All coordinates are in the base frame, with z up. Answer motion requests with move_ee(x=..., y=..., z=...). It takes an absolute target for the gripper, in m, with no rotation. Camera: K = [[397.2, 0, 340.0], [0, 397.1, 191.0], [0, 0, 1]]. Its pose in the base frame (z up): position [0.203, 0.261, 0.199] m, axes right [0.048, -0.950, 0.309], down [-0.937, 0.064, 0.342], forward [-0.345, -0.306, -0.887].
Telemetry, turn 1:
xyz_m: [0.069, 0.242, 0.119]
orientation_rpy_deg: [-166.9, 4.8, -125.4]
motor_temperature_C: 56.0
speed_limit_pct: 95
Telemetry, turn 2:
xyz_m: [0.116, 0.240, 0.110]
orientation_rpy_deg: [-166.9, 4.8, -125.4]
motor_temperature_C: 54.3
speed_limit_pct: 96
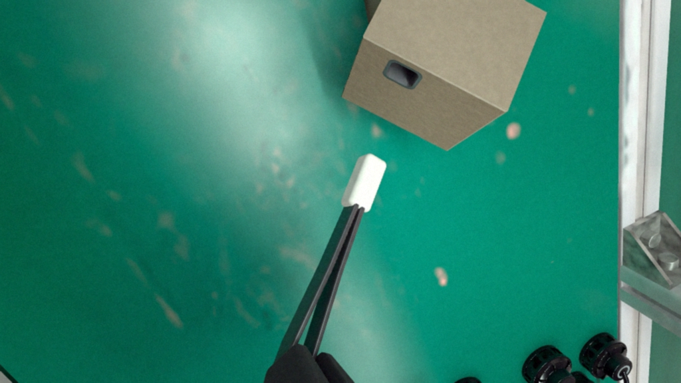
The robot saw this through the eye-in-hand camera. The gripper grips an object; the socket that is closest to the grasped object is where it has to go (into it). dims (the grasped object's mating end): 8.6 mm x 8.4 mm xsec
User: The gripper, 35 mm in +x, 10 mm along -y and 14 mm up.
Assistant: move_ee(x=0.151, y=0.230, z=0.124)
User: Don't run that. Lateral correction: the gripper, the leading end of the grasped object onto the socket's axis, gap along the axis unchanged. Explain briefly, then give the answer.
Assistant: Now at [0.116, 0.240, 0.110]
Move by [0.003, 0.004, 0.002]
x: 0.116 + 0.003 = 0.119
y: 0.240 + 0.004 = 0.244
z: 0.110 + 0.002 = 0.112
So: move_ee(x=0.119, y=0.244, z=0.112)
